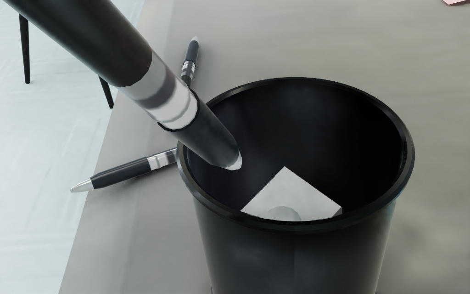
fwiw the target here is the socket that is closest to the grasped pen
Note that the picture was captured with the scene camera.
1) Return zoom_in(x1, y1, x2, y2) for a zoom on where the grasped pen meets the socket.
zoom_in(130, 14, 410, 294)
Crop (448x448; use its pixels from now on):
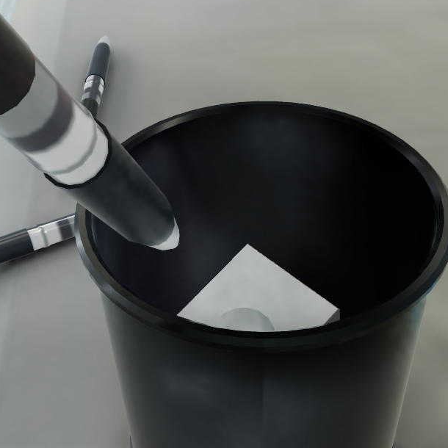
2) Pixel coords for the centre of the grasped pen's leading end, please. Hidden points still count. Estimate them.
[172, 242]
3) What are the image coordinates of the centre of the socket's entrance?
[242, 337]
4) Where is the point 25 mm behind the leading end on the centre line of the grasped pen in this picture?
[134, 207]
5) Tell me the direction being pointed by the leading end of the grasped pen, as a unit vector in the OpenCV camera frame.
[0.27, 0.28, 0.92]
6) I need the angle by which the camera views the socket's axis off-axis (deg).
25
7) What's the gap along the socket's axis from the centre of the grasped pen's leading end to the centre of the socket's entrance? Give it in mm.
41.3 mm
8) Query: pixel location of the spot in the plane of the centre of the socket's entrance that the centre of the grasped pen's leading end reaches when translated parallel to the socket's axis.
[203, 330]
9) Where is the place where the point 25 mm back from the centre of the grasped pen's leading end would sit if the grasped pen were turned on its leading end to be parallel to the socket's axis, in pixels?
[146, 168]
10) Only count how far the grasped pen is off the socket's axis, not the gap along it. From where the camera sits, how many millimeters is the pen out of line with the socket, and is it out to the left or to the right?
8.4 mm, to the left
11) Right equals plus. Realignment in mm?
8.4 mm
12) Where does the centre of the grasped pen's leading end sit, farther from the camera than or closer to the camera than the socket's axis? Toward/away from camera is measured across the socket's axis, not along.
Farther
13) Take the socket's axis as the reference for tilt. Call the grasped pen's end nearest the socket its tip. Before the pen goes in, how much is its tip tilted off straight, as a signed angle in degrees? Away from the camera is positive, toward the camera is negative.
+15°
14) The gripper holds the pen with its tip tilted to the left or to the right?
The tip is tilted to the right.
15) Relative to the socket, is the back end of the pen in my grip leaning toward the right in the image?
No
